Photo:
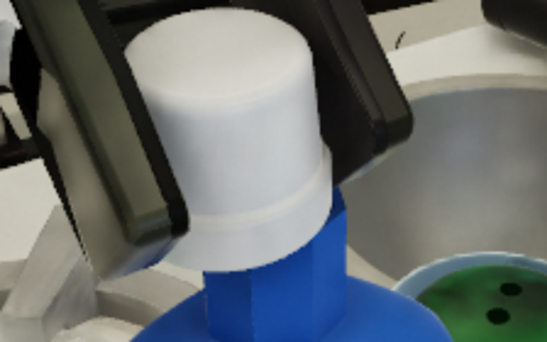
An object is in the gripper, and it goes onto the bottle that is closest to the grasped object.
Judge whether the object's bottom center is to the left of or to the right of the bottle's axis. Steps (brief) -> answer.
Bottom at (231, 202), bottle at (270, 200)
Gap along the axis ≈ 3.3 mm
Pushed straight on, it lands at (232, 224)
Its miss has a component of 39.1 px left
Scale that way ≈ 7.81 px/mm
Offset = 39.1 / 7.81 = 5.0 mm
Answer: Left

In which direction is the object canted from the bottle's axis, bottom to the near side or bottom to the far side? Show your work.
If it were straight, the object would be seen about 56° from end-on
It's seen about 49° from end-on
Its top leans 56 - 49 = 7° to the near side, so its bottom points to the far side
Answer: Far side

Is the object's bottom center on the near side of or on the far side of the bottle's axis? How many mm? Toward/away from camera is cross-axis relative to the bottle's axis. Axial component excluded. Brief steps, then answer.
Bottom at (231, 202), bottle at (270, 200)
Gap along the axis ≈ 3.3 mm
Pushed straight on, it lands at (232, 224)
Its miss has a component of 21.1 px to the near side
Scale that way ≈ 4.36 px/mm
Offset = 21.1 / 4.36 = 4.8 mm
Answer: Near side, 4.8 mm

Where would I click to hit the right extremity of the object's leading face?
(331, 194)

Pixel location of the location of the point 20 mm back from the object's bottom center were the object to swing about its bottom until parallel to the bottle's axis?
(223, 63)
